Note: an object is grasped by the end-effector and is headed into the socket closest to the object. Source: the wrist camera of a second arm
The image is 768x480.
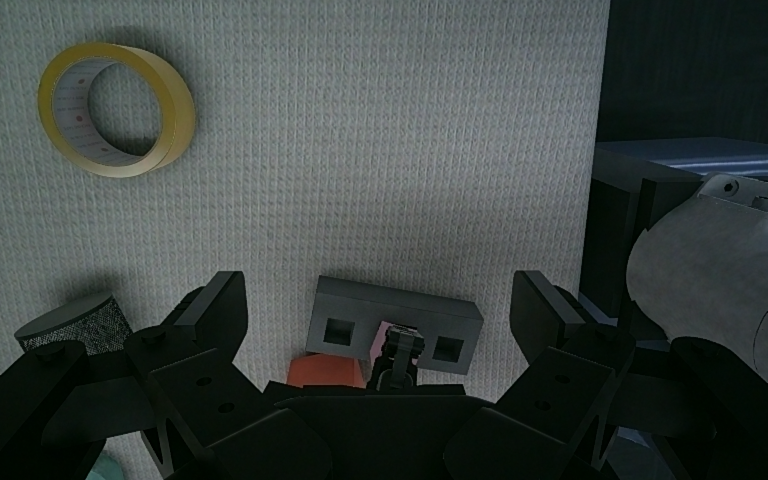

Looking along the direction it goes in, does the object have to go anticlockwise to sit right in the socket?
Yes
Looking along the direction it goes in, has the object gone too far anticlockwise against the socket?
No
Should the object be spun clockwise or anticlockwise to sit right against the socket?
anticlockwise
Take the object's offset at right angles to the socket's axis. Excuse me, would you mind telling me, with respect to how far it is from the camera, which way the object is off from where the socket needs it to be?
Too near the camera
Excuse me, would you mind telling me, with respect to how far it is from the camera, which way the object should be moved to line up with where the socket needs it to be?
Farther from the camera
